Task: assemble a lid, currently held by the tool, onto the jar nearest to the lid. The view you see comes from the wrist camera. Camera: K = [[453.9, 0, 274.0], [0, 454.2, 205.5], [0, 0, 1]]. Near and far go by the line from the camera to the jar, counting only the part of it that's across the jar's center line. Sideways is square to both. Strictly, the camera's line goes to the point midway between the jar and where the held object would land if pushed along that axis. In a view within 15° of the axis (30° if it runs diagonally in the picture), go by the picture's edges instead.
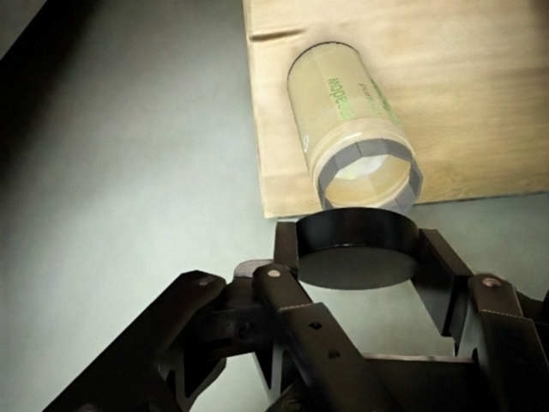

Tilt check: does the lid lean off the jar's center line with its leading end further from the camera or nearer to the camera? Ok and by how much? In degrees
16° nearer
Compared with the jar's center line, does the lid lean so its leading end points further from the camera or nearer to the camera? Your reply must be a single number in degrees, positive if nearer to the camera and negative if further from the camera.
16
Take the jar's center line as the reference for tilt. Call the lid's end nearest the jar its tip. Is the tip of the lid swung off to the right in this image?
Yes.
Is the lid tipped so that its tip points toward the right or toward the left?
Its tip points toward the right.
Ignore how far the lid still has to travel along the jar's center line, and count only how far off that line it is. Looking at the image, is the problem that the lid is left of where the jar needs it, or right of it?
It's left of it.
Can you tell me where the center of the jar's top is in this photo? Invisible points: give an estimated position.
[371, 193]
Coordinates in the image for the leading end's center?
[351, 235]
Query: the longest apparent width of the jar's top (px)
105
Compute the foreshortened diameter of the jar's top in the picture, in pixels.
73
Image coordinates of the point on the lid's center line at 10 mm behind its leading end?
[352, 260]
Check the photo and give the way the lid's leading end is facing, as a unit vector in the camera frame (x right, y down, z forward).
[0.04, -0.89, 0.46]
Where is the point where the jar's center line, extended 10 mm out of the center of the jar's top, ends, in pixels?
[378, 209]
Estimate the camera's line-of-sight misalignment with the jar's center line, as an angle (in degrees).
44
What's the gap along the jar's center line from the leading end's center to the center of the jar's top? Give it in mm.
21 mm
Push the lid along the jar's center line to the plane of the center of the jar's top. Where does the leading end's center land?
[340, 199]
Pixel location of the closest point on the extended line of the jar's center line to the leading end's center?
[385, 229]
